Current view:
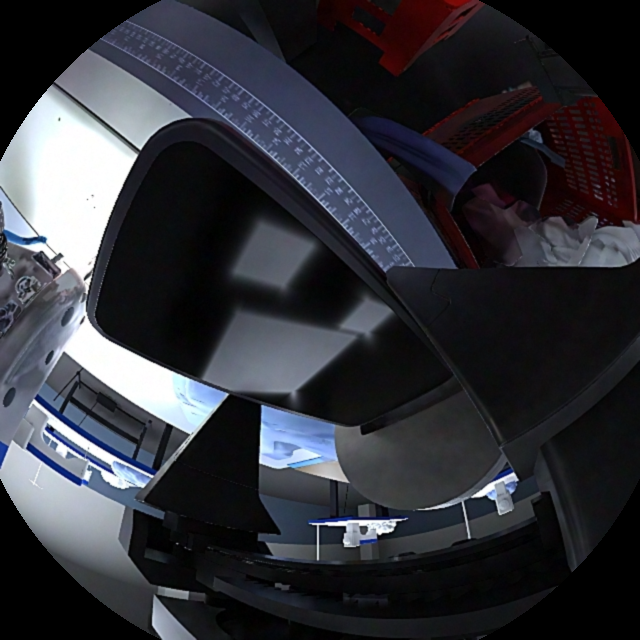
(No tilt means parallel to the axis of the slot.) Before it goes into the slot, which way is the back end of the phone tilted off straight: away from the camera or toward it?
The back end is tilted 10° toward the camera.

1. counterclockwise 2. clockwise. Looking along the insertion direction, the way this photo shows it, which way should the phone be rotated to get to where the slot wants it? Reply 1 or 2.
2

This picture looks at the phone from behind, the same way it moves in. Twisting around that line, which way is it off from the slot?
Counterclockwise.

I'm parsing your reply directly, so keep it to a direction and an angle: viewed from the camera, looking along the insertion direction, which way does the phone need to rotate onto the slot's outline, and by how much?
clockwise 2°

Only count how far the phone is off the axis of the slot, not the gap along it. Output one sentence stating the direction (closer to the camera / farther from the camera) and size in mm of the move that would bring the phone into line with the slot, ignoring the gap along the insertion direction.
Move it 5 mm closer to the camera.

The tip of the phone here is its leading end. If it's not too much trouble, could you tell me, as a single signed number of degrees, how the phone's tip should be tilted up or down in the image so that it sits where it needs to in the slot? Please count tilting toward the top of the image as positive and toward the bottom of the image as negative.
-5°
